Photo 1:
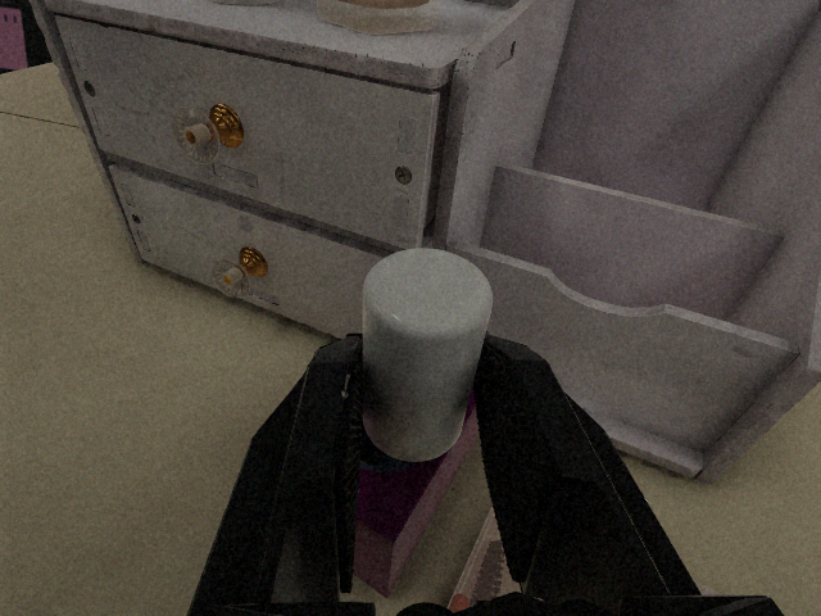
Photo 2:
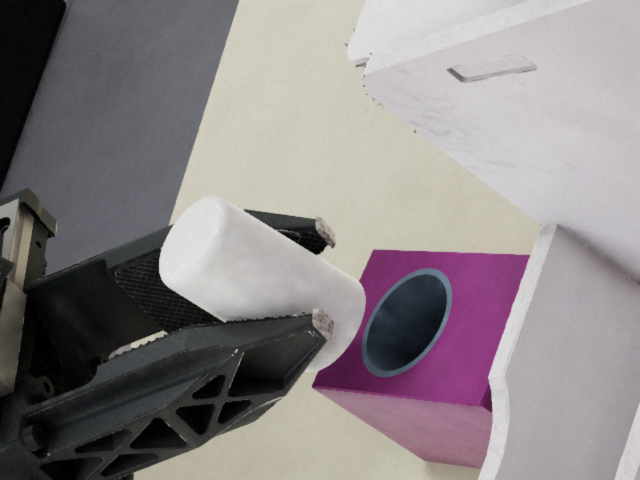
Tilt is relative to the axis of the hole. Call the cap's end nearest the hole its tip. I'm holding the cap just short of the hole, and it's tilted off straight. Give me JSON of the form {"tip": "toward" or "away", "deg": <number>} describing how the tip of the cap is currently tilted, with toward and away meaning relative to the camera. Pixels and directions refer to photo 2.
{"tip": "toward", "deg": 2}
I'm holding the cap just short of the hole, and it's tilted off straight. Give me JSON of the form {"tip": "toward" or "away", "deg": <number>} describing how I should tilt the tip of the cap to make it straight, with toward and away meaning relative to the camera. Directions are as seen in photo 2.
{"tip": "away", "deg": 2}
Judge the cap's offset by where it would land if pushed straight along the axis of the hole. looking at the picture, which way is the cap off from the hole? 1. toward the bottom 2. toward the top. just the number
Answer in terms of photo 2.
1
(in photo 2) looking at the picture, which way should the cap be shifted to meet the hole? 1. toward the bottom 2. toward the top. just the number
2
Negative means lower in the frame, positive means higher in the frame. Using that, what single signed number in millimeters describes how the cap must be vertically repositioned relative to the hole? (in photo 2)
+10.4 mm
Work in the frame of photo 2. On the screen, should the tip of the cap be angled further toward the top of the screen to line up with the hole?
No
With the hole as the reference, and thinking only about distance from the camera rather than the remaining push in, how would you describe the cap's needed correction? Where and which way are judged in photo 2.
Closer to the camera
